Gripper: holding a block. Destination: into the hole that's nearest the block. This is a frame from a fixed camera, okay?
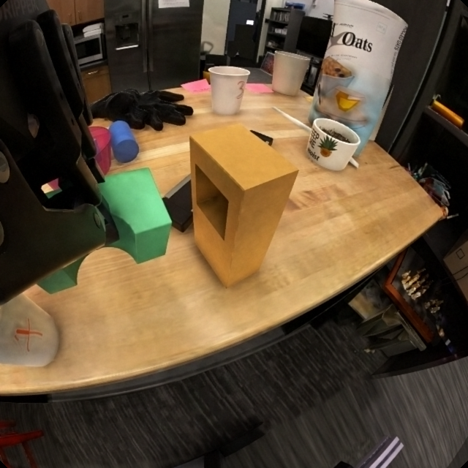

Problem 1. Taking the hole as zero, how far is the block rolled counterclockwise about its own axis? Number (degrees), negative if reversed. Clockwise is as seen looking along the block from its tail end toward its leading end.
-11.7

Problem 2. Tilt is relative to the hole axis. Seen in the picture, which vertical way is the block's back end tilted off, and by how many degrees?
Up, 7.9°

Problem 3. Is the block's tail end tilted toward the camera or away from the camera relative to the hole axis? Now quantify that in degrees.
6.6° toward

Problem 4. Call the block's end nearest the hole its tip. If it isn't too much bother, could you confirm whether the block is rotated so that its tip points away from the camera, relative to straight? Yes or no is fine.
Yes

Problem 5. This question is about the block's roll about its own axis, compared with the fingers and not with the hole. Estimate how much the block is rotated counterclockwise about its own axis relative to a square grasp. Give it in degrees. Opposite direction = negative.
-1.5

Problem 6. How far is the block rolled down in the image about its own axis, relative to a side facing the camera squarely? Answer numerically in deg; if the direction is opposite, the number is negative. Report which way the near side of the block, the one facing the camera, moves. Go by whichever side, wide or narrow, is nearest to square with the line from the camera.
-32.0

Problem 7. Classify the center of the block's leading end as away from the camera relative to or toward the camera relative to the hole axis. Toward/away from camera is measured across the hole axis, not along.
Toward

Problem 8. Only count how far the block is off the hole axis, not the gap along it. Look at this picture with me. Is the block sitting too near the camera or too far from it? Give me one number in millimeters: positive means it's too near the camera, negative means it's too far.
+9 mm
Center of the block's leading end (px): (156, 212)
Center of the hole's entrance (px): (209, 202)
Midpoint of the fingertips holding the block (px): (105, 225)
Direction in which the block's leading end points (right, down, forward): [0.81, -0.28, 0.52]
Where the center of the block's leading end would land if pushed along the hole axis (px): (210, 190)
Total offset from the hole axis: 12 mm
